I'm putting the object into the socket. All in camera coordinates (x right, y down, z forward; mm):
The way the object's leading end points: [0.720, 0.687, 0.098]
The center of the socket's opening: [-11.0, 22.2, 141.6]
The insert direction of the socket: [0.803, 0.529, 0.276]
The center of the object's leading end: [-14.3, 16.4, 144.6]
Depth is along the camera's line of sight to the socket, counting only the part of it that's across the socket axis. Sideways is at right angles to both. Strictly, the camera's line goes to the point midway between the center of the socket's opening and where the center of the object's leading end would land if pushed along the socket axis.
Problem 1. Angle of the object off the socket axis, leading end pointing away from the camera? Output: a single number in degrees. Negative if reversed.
-8.5
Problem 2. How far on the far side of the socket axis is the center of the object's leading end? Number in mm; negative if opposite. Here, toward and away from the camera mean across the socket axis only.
+4.0
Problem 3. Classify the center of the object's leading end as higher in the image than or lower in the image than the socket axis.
Higher
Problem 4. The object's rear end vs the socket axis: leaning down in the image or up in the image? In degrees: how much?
Up, 11.8°
